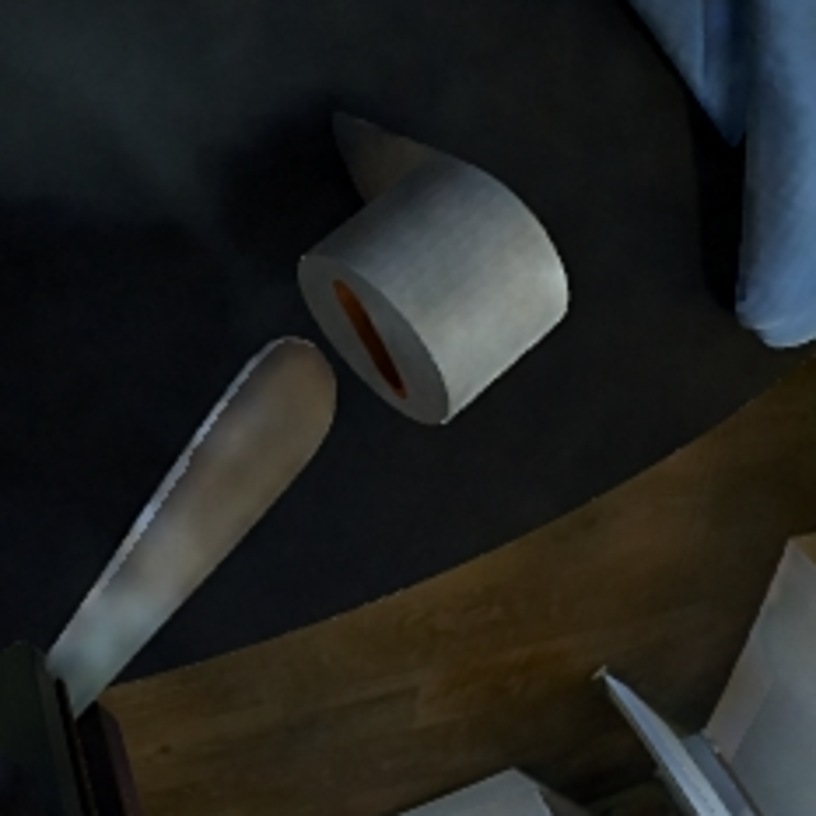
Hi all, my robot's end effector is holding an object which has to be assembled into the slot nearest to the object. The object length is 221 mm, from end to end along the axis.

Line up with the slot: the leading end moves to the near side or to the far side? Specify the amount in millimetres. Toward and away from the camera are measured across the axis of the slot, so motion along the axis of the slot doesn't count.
Far side, 0.2 mm
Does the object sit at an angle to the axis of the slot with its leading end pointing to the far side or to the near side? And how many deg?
Far side, 14.3°
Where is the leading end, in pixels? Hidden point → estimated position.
(323, 358)
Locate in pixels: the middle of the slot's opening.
(371, 341)
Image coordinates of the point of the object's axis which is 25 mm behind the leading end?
(239, 464)
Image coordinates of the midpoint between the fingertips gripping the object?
(21, 712)
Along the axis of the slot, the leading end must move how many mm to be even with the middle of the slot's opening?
8.8 mm
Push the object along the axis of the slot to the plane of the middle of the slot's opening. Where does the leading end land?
(360, 327)
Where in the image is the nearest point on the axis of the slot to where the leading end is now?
(335, 372)
